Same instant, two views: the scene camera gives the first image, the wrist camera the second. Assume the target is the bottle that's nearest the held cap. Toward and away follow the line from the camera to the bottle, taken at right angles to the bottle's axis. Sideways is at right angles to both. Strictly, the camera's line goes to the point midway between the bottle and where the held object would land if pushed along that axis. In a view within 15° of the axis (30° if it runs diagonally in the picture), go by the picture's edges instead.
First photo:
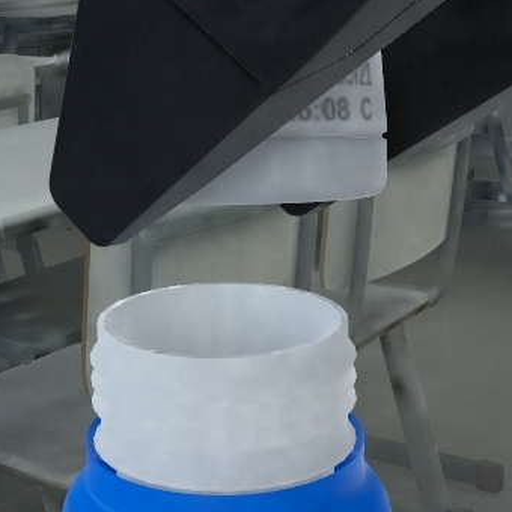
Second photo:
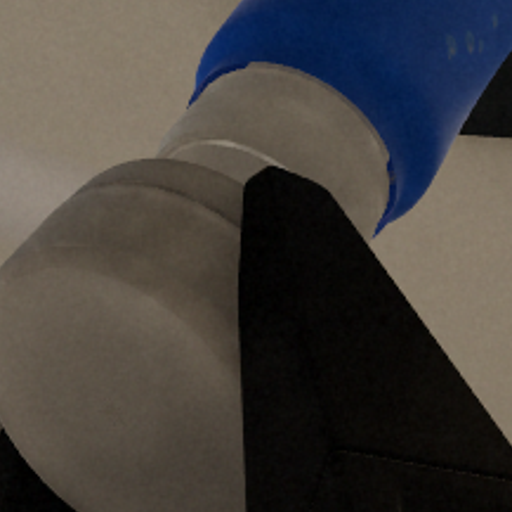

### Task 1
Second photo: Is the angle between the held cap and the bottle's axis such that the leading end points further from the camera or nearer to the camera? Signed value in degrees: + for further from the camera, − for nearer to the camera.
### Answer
9

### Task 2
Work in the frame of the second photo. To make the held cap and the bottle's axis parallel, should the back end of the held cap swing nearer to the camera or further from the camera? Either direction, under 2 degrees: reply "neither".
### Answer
further

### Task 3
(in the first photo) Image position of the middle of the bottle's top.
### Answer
(222, 317)

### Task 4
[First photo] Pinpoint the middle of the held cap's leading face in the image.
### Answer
(226, 195)

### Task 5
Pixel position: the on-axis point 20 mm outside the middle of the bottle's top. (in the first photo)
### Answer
(219, 167)

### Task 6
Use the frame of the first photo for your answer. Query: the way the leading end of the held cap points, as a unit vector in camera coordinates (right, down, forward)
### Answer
[0.02, 1.00, 0.06]

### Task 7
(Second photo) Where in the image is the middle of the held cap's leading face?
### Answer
(196, 297)

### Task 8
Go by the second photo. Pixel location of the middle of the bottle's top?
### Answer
(241, 227)

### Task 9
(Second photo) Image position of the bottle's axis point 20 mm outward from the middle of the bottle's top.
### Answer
(173, 331)

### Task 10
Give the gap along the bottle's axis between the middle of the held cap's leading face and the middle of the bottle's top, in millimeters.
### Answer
15.7 mm

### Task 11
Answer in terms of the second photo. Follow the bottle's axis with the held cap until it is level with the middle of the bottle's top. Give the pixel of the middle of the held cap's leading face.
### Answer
(248, 217)

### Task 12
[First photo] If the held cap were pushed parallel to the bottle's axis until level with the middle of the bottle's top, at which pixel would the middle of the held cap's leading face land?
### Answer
(228, 311)
